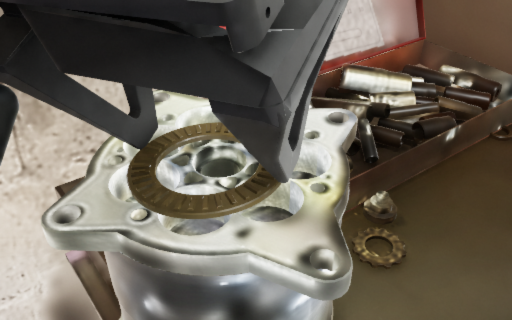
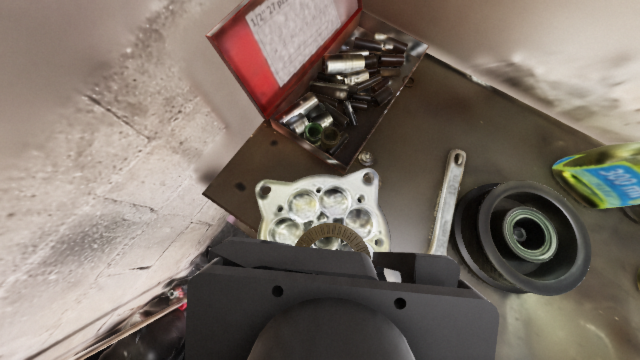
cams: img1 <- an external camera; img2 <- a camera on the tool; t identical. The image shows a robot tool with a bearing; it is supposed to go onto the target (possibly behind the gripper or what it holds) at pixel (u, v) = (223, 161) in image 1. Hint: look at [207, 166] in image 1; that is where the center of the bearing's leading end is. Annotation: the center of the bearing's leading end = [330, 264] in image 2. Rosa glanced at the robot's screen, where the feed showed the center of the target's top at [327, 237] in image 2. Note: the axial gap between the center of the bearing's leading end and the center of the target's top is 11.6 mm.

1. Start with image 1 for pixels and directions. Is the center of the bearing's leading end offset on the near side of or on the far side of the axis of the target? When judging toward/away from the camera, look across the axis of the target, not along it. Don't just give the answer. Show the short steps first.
Leading end at [207, 166], target at [223, 161]
Gap along the axis ≈ 11.6 mm
Pushed straight on, it lands at [209, 188]
Its miss has a component of 26.5 px to the near side
Scale that way ≈ 1.36 px/mm
Offset = 26.5 / 1.36 = 19.5 mm
Final answer: near side
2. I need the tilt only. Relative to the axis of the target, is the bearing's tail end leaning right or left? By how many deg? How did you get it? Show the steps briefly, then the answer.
Leading end at [207, 166]
10 mm back along its center line: [205, 146]
If it were straight, that would be at [206, 146]
The difference has a component of 1.4 px left
At about 2.49 px/mm, that's 1.4 / 2.49 = 0.6 mm
Its tail end leans asin(0.6 / 10) = 3° that way, so its leading end points right
Final answer: 3 degrees left
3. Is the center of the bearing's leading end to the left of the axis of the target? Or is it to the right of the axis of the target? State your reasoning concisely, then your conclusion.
Leading end at [207, 166], target at [223, 161]
Gap along the axis ≈ 11.6 mm
Pushed straight on, it lands at [209, 188]
Its miss has a component of 16.1 px left
Scale that way ≈ 2.26 px/mm
Offset = 16.1 / 2.26 = 7.1 mm
Final answer: left
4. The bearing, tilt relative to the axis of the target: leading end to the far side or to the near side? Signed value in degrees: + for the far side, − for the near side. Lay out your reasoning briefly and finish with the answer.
If it were straight, the bearing would be seen about 54° from end-on
It's seen about 56° from end-on
Its tail end leans 56 - 54 = 2° to the far side, so its leading end points to the near side
Final answer: -2
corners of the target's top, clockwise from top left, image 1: [149, 87], [367, 111], [348, 284], [27, 229]
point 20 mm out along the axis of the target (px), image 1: [222, 124]
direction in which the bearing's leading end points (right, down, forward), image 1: [0.06, 0.83, 0.56]
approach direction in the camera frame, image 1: [0.00, 0.81, 0.58]
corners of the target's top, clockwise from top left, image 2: [253, 180], [380, 166], [410, 302], [260, 326]
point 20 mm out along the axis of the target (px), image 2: [328, 237]
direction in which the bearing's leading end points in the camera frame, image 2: [0.04, 0.27, 0.96]
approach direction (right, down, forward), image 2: [-0.03, 0.27, 0.96]
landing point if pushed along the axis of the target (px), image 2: [329, 262]
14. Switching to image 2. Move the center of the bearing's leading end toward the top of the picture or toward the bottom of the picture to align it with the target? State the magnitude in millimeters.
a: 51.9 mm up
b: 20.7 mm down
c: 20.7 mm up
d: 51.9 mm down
c
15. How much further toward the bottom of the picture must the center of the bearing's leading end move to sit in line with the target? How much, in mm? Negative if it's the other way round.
-20.7
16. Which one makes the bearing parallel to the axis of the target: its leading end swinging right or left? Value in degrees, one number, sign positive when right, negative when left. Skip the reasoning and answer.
-4
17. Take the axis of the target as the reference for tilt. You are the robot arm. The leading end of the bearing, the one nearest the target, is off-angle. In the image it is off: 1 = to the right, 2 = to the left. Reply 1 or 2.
1
